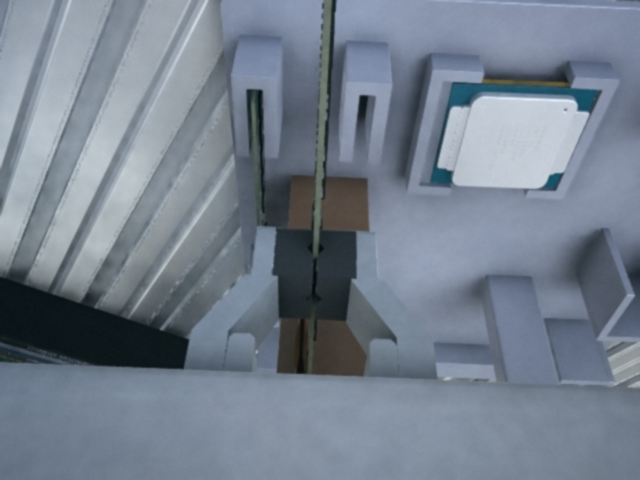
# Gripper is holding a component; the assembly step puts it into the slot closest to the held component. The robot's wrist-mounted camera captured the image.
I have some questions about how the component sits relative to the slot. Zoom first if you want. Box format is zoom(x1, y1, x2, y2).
zoom(130, 80, 490, 440)
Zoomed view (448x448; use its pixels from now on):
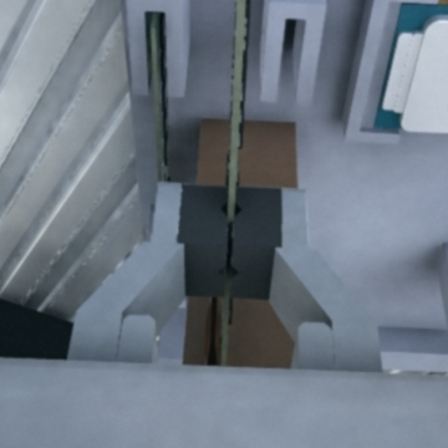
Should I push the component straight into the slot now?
No. Move the component 3 mm left. Then slide it straight in.
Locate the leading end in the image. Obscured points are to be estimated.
(224, 329)
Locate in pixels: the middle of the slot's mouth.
(212, 334)
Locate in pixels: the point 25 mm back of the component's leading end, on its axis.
(227, 272)
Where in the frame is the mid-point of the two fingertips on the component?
(231, 200)
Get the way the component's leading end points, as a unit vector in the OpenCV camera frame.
[-0.04, 0.68, 0.73]
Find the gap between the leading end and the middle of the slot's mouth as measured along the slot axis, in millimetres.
2
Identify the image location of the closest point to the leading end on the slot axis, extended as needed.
(212, 330)
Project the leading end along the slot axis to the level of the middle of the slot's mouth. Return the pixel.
(224, 334)
